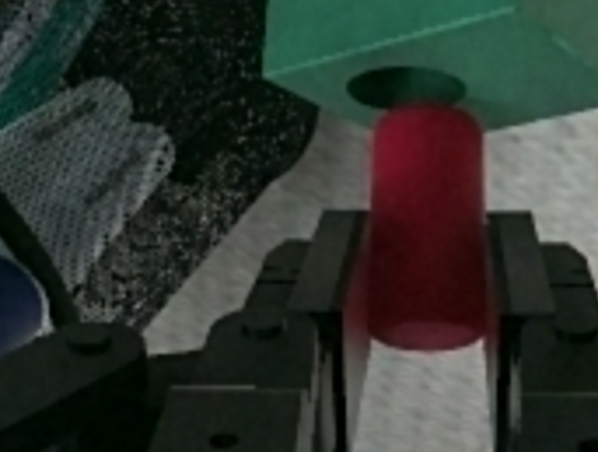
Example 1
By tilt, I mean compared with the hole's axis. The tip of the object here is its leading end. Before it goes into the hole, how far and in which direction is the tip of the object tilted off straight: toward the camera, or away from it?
10° away from the camera
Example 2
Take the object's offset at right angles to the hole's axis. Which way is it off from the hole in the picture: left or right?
Right
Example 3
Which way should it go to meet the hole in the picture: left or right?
Left
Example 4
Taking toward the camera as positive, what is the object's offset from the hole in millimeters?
-8.0 mm
